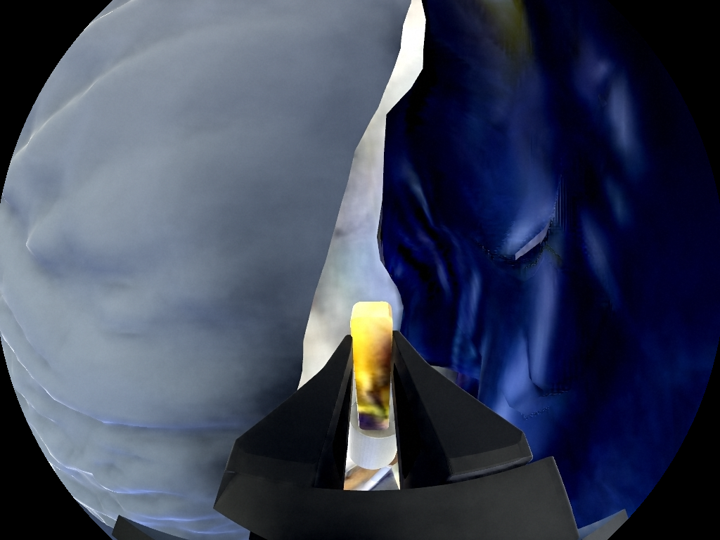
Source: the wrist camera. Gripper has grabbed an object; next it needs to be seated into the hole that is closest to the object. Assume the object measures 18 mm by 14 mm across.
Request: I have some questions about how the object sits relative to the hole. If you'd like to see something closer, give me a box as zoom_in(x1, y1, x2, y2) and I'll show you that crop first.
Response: zoom_in(310, 330, 440, 460)
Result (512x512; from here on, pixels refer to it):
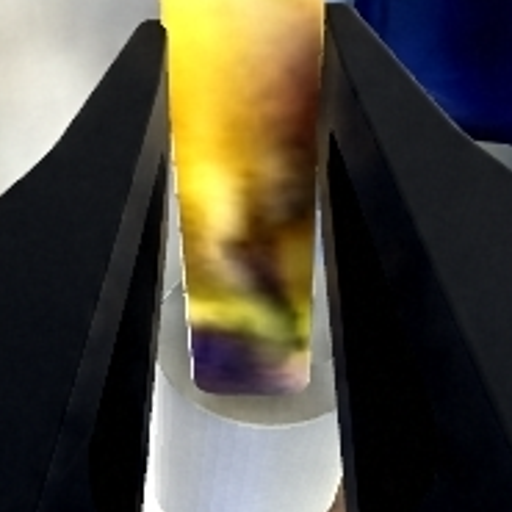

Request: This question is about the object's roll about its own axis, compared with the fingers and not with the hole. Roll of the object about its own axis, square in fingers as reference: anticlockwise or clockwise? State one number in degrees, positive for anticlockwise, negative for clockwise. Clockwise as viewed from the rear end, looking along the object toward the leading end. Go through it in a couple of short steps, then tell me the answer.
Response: Across its leading end, its midline runs from (201,362) to (302,363)
Square in the fingers, that would run from (201,364) to (302,362)
So it's rolled about 3° clockwise
Answer: -3

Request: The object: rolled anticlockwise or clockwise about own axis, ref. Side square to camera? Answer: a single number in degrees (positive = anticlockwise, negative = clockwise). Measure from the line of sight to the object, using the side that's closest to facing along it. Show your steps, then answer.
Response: Across its leading end, its midline runs from (201,362) to (302,363)
Square to the camera, that would run from (201,364) to (302,362)
So it's rolled about 2° clockwise
Answer: -2

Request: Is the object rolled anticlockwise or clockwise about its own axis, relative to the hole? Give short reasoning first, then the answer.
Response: Across its leading end, its midline runs from (201,362) to (302,363)
Matched to the hole, that would run from (202,372) to (301,354)
So it's rolled about 14° clockwise
Answer: Clockwise

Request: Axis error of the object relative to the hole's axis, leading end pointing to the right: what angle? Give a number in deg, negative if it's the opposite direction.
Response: +5

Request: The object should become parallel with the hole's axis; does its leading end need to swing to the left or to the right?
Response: Left

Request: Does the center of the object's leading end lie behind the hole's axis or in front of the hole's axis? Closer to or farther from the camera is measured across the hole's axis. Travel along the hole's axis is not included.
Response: In front

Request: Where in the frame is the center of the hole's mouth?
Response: (267,333)

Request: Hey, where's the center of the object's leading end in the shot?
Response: (252,363)

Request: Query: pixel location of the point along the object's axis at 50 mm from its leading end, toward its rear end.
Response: (248,149)

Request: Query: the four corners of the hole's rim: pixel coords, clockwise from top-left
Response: (202,306), (312,292), (335,360), (219,377)

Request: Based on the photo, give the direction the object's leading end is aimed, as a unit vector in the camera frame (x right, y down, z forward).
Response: [0.05, 0.93, 0.36]

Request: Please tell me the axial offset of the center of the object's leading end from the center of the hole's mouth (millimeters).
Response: 4.9 mm

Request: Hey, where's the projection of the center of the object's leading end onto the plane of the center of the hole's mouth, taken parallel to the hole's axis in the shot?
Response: (249,379)

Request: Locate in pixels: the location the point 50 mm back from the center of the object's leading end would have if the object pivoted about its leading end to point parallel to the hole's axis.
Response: (283,147)
